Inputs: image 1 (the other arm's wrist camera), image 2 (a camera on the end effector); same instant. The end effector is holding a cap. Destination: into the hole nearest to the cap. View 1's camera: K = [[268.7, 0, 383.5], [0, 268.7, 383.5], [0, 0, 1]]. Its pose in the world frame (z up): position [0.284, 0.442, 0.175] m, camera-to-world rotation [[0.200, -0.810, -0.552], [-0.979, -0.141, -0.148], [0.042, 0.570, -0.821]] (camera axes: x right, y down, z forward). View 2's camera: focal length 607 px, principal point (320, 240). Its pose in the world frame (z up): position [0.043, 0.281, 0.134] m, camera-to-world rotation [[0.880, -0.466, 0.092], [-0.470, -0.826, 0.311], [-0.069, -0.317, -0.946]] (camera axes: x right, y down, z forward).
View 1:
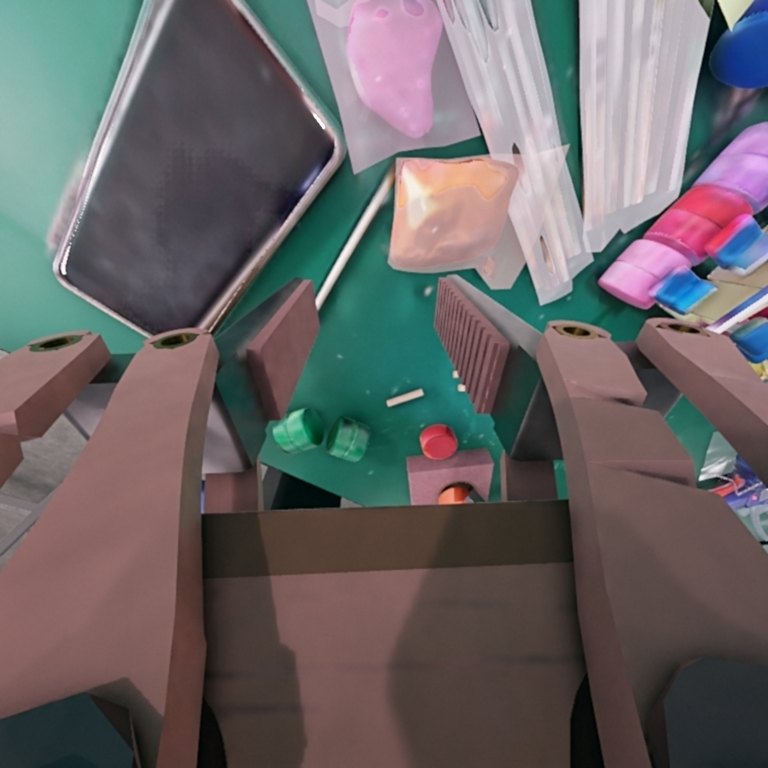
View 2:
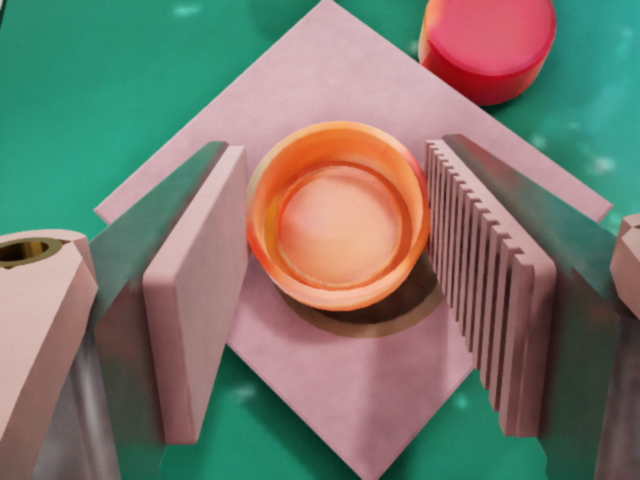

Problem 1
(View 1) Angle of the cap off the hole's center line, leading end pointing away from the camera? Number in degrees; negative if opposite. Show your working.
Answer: If it were straight, the cap would be seen about 59° from end-on
It's seen about 58° from end-on
Its rear end leans 59 - 58 = 1° closer to the camera, so its leading end points farther from the camera
Answer: 1
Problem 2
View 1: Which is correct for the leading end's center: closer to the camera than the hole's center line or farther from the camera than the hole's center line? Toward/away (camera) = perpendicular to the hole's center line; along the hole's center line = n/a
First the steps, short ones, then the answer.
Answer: View 1: leading end at (454, 497), hole at (457, 492)
View 2: leading end at (338, 231), hole at (362, 239)
Let g be the gap along the axis, d the offset away from view 1's camera, and s the offset to the right in view 1
s ≈ -4.6 mm
In view 1 it looks 3.4 mm out along the axis: 0.85 g + 0.52 d = 3.4
In view 2 it looks 1.8 mm out along the axis: 0.32 g - 0.81 d - 0.5 s = 1.8
Solving: g = 2.9 mm, d = 1.8 mm
Answer: Farther
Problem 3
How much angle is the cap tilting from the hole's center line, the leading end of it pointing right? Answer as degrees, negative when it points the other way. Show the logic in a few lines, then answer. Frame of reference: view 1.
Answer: Leading end at (454, 497)
10 mm back along its center line: (457, 506)
If it were straight, that would be at (456, 506)
The difference has a component of 0.7 px right
At about 1.04 px/mm, that's 0.7 / 1.04 = 0.7 mm
Its rear end leans asin(0.7 / 10) = 4° that way, so its leading end points left
Answer: -4
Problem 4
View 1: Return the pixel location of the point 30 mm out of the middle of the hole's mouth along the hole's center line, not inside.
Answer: (466, 522)
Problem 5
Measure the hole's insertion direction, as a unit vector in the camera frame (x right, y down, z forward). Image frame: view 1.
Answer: [-0.04, -0.57, 0.82]
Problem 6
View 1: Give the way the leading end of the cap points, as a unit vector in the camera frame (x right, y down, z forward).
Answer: [-0.10, -0.54, 0.84]
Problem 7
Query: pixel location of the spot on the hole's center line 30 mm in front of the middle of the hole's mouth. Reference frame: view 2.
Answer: (362, 177)
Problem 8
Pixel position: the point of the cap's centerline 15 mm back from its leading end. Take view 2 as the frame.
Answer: (340, 203)
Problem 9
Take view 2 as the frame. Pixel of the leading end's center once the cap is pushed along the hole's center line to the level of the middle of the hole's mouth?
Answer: (338, 235)
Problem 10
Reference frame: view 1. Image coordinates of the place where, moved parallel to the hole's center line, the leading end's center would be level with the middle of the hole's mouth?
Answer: (453, 494)
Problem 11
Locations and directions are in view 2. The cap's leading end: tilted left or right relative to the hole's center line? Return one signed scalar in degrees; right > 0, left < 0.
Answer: -4
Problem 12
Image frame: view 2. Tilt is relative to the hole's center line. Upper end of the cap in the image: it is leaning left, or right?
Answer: right
